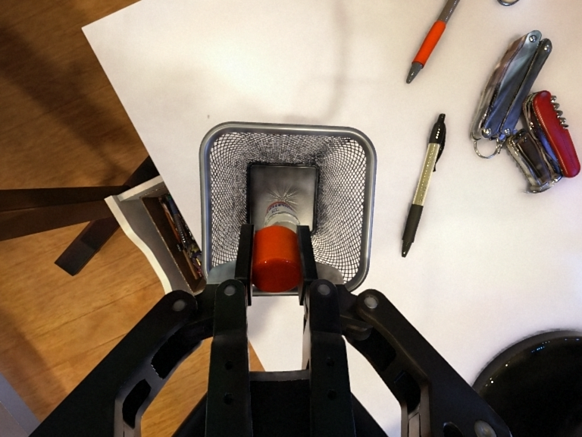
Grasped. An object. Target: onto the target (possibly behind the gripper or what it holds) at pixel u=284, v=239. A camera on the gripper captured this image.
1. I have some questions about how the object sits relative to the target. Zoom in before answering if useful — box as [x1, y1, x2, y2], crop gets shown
[220, 190, 330, 300]
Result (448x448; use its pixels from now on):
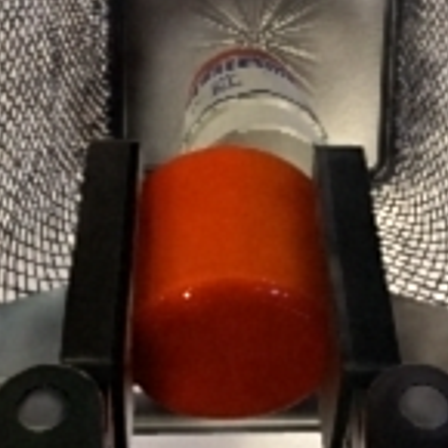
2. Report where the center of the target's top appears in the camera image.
(263, 201)
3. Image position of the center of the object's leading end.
(227, 219)
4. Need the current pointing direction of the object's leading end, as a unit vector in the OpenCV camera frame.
[-0.06, -0.62, 0.78]
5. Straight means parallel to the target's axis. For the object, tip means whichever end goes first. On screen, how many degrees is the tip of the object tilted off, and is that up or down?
29°, up
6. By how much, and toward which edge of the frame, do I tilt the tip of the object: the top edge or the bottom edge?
29° toward the bottom edge
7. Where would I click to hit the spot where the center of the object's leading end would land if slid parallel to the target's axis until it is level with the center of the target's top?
(226, 203)
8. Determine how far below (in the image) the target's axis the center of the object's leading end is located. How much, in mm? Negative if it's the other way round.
0
